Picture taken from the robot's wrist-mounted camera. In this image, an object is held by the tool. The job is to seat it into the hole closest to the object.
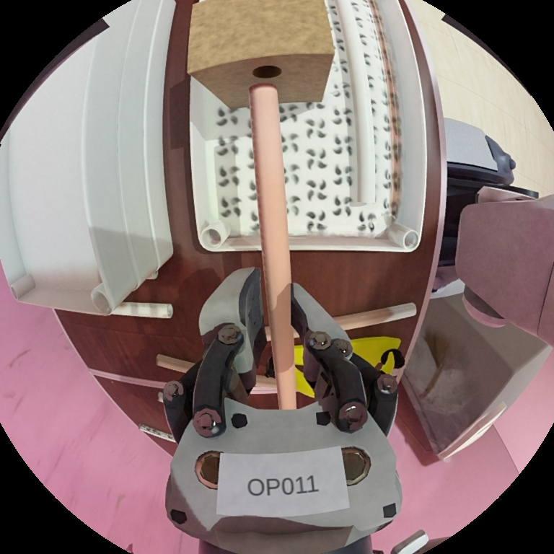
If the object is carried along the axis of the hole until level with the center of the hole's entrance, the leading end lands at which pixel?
x=261, y=72

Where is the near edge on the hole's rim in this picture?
x=266, y=65

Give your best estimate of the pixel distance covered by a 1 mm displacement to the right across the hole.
1.8

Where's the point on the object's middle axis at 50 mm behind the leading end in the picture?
x=269, y=171

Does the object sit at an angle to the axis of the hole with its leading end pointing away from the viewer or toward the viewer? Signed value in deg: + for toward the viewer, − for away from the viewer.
-4

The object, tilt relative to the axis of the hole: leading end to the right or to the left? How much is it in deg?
Left, 1 degree

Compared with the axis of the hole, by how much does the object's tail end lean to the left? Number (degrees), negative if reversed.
-1

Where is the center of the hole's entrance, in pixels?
x=267, y=72

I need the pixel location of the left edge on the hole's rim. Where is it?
x=252, y=73

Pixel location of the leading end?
x=262, y=89

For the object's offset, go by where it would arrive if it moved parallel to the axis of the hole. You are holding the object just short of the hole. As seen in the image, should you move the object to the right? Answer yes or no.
Yes

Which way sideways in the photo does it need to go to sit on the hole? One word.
right
